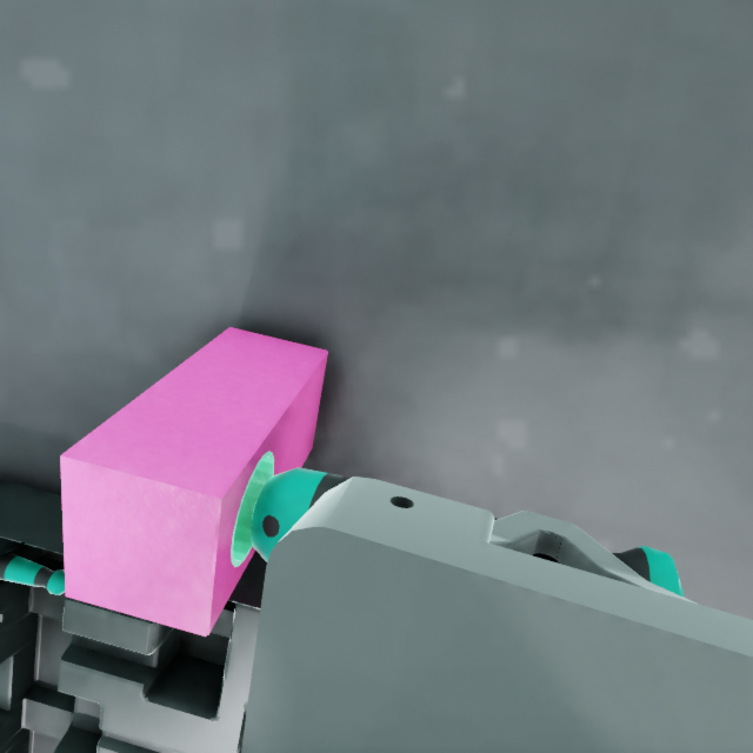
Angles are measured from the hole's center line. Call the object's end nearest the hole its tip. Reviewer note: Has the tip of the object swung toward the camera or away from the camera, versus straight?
The tip has swung 6° away from the camera.
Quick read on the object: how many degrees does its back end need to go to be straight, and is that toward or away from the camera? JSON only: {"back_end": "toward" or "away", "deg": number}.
{"back_end": "away", "deg": 6}
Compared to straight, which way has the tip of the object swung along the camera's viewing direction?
Away from the camera
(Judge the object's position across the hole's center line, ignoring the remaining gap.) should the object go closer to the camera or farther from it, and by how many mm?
farther from the camera, 2.5 mm
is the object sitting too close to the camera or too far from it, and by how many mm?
too close to the camera, 2.5 mm
